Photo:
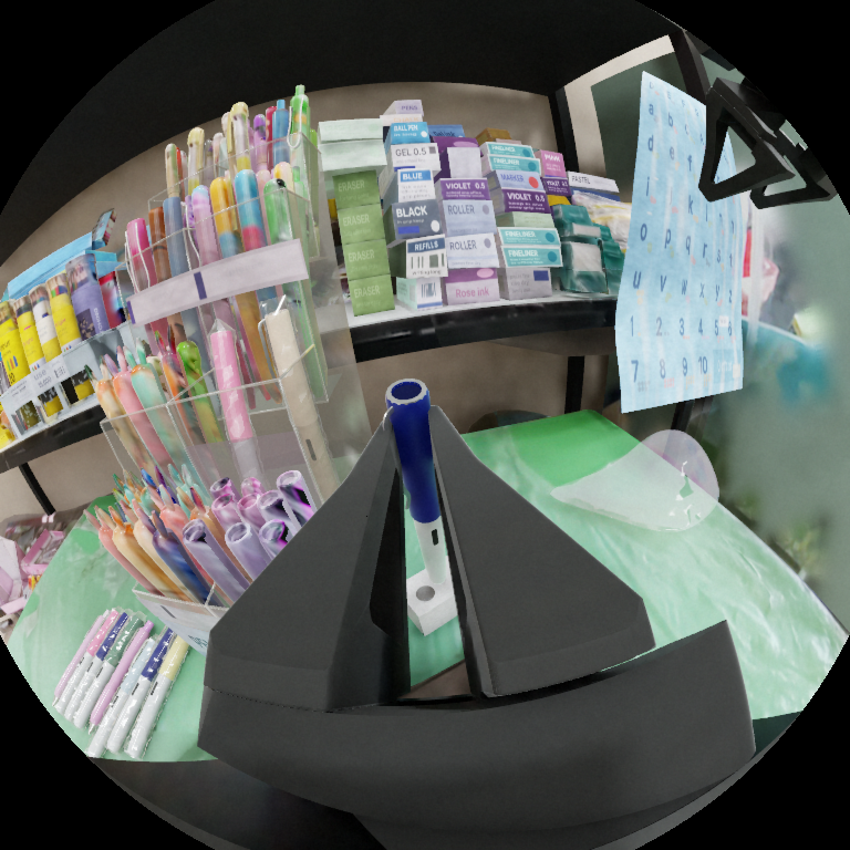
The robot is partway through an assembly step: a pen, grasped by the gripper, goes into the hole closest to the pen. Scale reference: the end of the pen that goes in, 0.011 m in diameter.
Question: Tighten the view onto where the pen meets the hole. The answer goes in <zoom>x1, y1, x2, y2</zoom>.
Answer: <zoom>370, 510, 490, 630</zoom>
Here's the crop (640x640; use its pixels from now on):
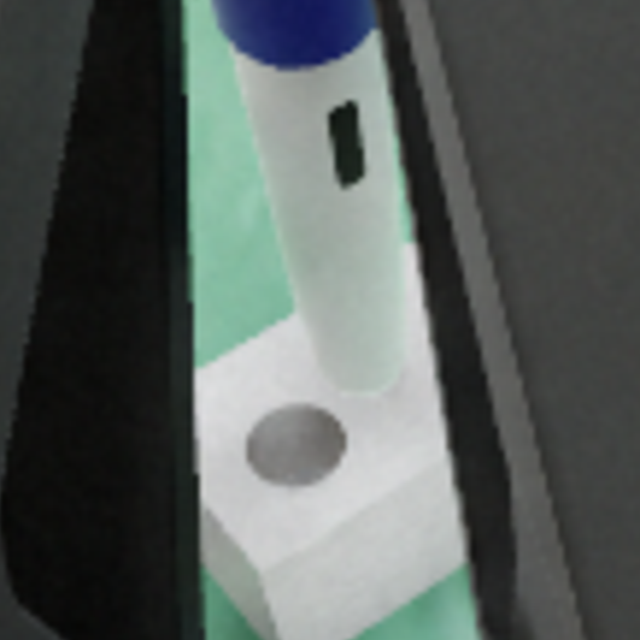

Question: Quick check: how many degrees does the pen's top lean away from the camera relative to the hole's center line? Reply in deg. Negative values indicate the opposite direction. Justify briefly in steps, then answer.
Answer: If it were straight, the pen would be seen about 34° from end-on
It's seen about 20° from end-on
Its top leans 34 - 20 = 14° nearer to the camera, so its leading end points further from the camera
Answer: -14
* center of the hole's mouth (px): [295, 445]
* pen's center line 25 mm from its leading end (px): [347, 280]
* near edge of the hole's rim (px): [303, 487]
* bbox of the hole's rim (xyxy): [245, 404, 346, 488]
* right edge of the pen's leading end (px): [402, 355]
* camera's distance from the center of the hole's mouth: 21.8 cm
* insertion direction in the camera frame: [0.12, 0.87, 0.49]
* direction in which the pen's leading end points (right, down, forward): [0.09, 0.73, 0.68]
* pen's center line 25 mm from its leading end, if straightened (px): [339, 231]
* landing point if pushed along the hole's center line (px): [375, 439]
